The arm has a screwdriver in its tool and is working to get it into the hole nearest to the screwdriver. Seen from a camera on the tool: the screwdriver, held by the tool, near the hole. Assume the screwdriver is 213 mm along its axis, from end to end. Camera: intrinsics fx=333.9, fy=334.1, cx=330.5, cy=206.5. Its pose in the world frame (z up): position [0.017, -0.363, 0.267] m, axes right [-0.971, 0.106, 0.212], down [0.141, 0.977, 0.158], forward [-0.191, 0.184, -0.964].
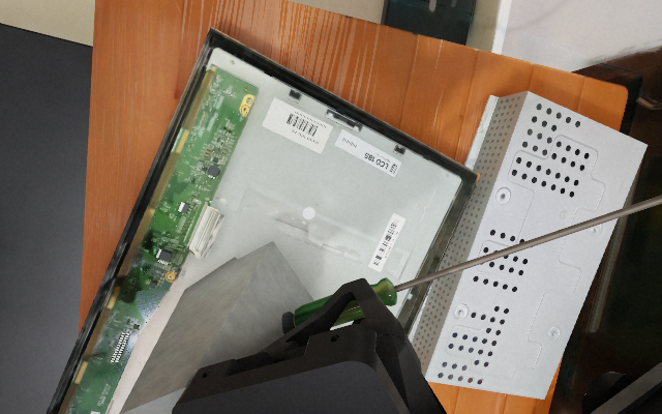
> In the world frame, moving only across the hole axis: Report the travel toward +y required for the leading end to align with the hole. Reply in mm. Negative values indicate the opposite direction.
1.0
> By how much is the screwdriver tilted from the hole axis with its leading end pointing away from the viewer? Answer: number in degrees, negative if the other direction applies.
-3.3
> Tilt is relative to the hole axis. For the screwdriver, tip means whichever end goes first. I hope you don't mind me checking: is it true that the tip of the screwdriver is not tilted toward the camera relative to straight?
No
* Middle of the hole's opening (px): (292, 329)
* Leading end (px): (296, 322)
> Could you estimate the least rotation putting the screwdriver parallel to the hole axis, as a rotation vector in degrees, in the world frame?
[1, 1, 5]
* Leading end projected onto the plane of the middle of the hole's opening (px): (293, 324)
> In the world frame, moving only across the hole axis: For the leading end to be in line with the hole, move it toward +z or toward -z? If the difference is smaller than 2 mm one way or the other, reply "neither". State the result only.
+z
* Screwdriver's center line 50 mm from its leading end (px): (373, 296)
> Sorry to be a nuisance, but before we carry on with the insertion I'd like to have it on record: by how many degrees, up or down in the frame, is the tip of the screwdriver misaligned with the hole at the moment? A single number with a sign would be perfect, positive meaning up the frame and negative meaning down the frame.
+4.1°
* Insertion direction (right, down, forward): [-0.86, 0.45, 0.26]
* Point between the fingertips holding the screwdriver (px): (362, 297)
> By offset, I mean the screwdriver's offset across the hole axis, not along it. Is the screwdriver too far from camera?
Yes
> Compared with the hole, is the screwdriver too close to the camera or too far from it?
Too far
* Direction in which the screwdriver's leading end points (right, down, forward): [-0.90, 0.38, 0.23]
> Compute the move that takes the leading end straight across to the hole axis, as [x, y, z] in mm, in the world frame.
[1.1, 1.0, 3.7]
